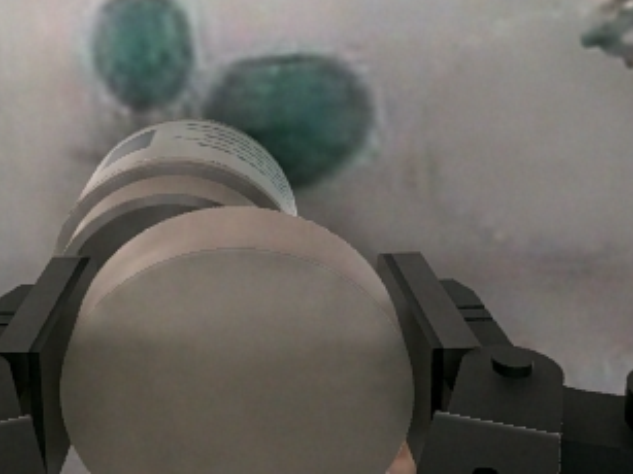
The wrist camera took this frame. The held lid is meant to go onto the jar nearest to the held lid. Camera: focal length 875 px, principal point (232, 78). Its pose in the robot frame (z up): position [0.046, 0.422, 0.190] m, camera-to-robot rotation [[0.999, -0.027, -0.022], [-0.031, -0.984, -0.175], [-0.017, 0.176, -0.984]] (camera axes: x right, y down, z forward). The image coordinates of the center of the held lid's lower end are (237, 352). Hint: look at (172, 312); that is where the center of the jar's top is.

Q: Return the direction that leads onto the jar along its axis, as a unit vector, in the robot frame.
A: [0.00, 0.00, -1.00]
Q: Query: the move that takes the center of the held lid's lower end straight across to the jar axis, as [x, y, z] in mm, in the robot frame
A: [-11.3, 0.4, 0.0]
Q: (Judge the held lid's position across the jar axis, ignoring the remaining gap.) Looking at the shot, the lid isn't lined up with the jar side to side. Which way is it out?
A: Right
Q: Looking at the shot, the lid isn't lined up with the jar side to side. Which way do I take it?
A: Left
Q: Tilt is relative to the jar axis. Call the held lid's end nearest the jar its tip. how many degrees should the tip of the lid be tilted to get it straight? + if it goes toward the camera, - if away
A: -8°
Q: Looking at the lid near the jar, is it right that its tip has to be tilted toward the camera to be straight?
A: No
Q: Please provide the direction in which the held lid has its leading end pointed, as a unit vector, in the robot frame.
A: [0.00, 0.14, -0.99]
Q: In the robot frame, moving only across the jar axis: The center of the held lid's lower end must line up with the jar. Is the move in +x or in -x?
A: -x
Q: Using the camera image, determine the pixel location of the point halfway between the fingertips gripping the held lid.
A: (237, 314)
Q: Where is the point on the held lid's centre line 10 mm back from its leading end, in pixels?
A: (236, 394)
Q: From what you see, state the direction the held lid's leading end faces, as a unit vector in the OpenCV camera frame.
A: [0.01, -0.31, 0.95]
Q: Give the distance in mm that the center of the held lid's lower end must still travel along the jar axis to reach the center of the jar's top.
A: 13.9 mm
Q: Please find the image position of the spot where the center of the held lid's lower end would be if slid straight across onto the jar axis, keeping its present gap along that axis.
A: (164, 351)
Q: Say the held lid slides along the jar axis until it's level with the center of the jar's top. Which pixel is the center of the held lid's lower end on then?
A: (238, 313)
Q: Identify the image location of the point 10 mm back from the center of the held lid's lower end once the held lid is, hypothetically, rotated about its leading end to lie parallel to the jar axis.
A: (236, 385)
